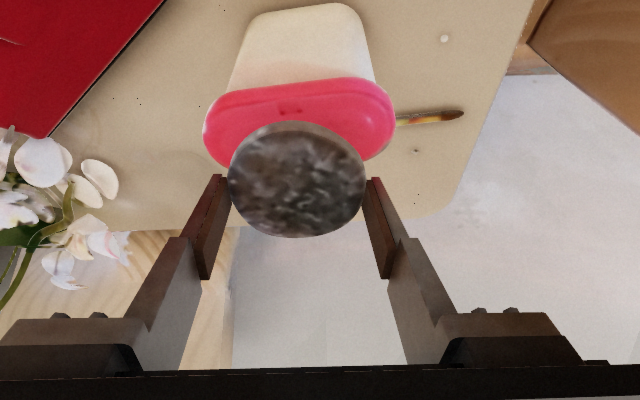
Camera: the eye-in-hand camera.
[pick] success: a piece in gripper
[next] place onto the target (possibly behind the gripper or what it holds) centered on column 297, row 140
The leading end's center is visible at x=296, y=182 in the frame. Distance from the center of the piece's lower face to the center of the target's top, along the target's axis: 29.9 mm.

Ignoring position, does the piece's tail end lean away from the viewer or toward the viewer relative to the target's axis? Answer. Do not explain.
toward
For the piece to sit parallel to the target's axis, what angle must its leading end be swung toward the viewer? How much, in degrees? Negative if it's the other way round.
7
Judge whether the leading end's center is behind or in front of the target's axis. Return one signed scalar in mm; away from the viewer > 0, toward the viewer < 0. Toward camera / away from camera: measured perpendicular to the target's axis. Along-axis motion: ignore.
0
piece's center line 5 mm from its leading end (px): x=296, y=189
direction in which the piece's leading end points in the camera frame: [-0.04, -0.71, 0.71]
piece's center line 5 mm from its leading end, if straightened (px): x=295, y=190
